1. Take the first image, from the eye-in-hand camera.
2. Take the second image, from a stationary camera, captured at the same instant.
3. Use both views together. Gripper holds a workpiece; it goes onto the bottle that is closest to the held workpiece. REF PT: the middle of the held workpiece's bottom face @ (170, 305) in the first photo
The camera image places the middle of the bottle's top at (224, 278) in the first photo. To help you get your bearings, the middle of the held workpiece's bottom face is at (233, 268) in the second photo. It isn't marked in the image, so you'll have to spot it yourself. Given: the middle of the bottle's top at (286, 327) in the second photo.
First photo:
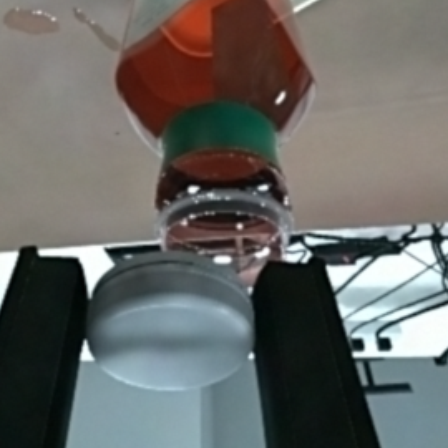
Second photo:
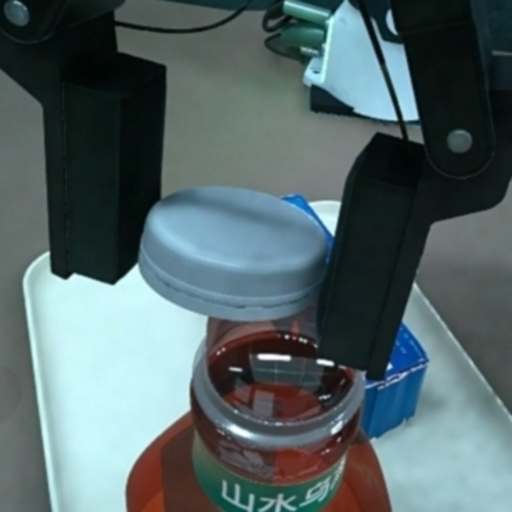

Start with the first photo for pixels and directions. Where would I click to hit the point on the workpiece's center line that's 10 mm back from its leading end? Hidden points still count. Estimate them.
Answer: (170, 343)
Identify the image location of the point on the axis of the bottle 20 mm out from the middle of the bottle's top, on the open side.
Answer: (227, 357)
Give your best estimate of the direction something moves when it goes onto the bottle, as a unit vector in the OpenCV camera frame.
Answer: [0.04, -0.76, 0.65]
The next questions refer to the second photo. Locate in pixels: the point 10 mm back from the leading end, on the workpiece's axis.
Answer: (241, 229)
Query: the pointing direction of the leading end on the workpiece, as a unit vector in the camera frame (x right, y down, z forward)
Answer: [-0.25, 0.90, 0.35]
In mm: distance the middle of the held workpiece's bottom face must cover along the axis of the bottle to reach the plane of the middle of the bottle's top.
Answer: 9.6 mm
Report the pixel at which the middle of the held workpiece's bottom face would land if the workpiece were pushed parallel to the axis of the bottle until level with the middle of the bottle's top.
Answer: (231, 298)
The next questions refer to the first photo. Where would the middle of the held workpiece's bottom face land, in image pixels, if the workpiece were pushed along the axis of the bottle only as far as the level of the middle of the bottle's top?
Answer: (172, 269)
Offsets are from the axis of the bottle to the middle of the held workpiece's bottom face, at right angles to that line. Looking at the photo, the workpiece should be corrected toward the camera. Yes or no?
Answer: No
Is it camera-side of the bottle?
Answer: Yes.
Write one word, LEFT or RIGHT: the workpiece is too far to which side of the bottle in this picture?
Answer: LEFT
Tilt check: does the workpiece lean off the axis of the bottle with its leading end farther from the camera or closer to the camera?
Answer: farther
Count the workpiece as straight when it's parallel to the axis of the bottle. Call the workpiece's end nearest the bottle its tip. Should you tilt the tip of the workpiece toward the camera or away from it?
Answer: toward
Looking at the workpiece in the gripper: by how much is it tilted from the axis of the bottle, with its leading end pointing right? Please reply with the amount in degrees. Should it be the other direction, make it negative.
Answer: -3
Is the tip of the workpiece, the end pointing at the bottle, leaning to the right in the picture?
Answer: No
